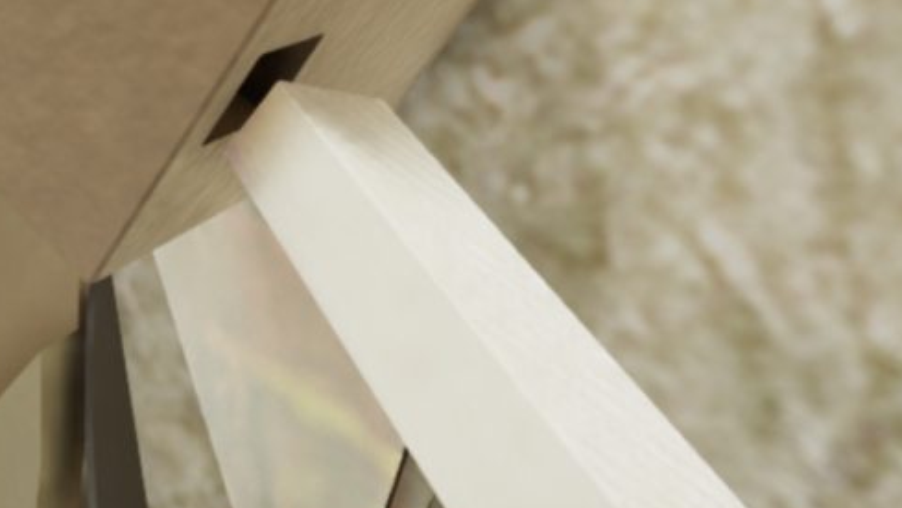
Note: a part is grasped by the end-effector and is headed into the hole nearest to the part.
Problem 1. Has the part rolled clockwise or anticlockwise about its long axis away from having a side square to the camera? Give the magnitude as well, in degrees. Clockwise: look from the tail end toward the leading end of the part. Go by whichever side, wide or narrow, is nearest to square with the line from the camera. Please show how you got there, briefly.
Across its leading end, its midline runs from [274, 160] to [329, 84]
Square to the camera, that would run from [259, 152] to [343, 93]
So it's rolled about 30° anticlockwise
=> 30 deg anticlockwise
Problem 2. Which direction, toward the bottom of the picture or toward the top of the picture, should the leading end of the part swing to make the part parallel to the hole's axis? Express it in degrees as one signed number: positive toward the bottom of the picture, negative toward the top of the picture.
12
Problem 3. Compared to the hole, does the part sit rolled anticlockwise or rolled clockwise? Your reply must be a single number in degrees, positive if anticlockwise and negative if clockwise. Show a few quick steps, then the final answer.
Across its leading end, its midline runs from [274, 160] to [329, 84]
Matched to the hole, that would run from [274, 160] to [329, 84]
So it's rolled about 0°
=> 0
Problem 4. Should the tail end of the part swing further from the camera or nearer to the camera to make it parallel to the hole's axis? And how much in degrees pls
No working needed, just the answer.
25 deg further
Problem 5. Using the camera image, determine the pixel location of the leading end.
[301, 122]
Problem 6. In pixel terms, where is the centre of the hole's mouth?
[264, 88]
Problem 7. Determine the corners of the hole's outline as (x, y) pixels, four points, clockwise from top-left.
[260, 54], [325, 32], [268, 116], [200, 147]
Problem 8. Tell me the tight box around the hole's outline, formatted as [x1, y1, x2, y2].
[200, 32, 325, 147]
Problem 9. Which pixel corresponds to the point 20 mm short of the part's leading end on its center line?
[403, 262]
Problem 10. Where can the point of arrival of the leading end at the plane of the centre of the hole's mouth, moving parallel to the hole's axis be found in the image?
[262, 90]
